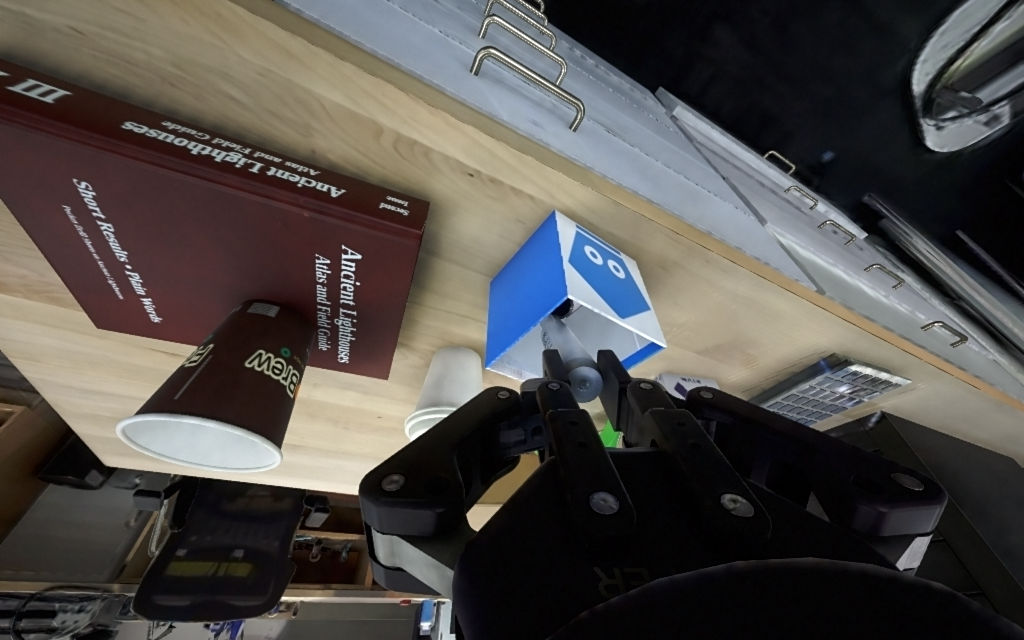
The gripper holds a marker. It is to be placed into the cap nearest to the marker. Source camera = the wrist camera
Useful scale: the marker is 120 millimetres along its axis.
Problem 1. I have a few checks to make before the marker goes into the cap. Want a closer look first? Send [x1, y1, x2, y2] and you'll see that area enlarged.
[500, 280, 600, 380]
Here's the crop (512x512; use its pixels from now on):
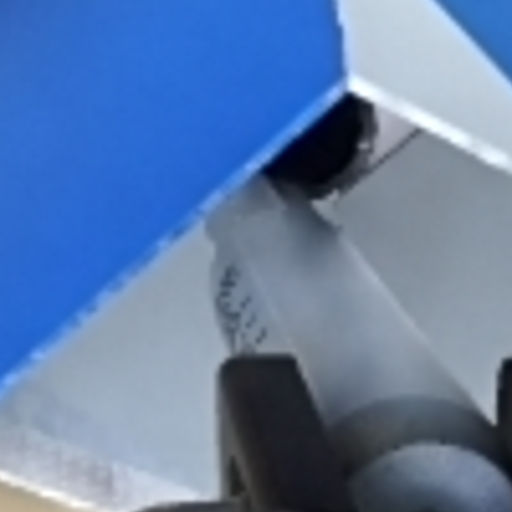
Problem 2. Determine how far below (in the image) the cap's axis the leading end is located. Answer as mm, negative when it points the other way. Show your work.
Leading end at (258, 225), cap at (304, 129)
Gap along the axis ≈ 4.5 mm
Pushed straight in, it lands at (256, 220)
Its miss has a component of 91.0 px down in the image
Scale that way ≈ 6.51 px/mm
Offset = 91.0 / 6.51 = 14.0 mm
Answer: 14.0
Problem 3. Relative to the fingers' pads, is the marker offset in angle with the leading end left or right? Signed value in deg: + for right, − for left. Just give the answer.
-1
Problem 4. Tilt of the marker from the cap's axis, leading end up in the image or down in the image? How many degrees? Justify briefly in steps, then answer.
Leading end at (258, 225)
50 mm back along its center line: (309, 311)
If it were straight, that would be at (294, 301)
The difference has a component of 10.0 px down in the image
At about 7.94 px/mm, that's 10.0 / 7.94 = 1.3 mm
Its back end leans asin(1.3 / 50) = 1° that way, so its leading end points up in the image
Answer: 1 deg up
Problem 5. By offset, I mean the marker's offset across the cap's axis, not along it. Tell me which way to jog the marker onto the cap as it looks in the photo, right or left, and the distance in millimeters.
Right, 7.0 millimeters
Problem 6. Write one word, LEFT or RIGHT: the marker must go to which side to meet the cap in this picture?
RIGHT
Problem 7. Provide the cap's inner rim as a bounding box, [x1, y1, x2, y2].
[245, 71, 363, 187]
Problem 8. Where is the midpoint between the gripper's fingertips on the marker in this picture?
(389, 450)
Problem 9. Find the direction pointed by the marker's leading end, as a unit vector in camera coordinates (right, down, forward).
[-0.02, -0.20, 0.98]
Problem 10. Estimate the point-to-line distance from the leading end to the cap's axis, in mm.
15.6
